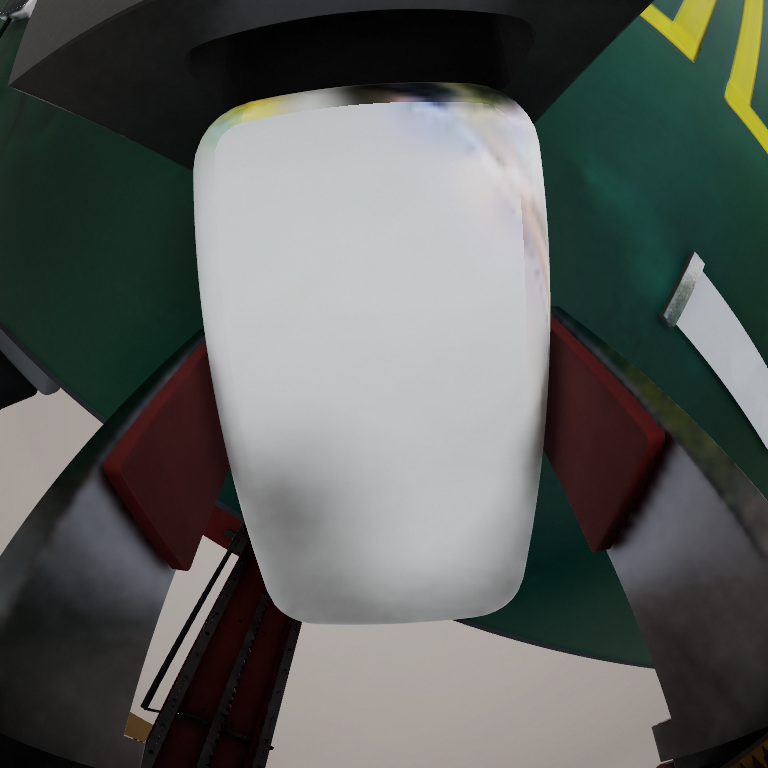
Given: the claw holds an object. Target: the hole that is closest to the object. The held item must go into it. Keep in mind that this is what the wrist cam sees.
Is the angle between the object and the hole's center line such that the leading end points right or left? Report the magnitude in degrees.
0°
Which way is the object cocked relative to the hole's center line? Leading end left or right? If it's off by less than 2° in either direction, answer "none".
none
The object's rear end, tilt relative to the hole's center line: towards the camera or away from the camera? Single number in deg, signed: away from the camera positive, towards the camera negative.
1
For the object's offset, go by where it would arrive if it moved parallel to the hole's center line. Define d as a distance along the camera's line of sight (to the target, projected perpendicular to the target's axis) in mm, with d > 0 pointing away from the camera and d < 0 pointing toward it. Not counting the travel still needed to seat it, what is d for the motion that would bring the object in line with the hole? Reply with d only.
-5.3
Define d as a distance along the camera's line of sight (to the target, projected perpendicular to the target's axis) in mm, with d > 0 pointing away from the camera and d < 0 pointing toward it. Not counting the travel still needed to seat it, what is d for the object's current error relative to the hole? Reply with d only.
5.3
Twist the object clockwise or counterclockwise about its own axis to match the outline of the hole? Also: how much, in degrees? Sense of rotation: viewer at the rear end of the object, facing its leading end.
1° counterclockwise
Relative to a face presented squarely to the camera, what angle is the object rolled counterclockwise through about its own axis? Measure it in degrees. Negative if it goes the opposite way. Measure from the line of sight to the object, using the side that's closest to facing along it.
2
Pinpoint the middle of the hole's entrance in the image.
[360, 60]
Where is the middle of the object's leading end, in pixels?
[362, 107]
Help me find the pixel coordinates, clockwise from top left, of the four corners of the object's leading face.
[218, 103], [503, 80], [473, 128], [259, 144]
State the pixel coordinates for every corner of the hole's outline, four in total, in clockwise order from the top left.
[169, 54], [547, 21], [501, 96], [234, 117]
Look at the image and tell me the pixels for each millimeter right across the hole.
5.1
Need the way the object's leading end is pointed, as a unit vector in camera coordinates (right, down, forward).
[-0.07, -0.96, -0.27]
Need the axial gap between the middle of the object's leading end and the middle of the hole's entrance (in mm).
9.0
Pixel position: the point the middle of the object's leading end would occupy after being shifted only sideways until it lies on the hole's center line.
[362, 95]
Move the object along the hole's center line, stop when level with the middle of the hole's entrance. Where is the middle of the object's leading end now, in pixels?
[360, 73]
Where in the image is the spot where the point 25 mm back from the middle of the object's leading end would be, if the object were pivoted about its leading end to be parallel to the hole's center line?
[369, 220]
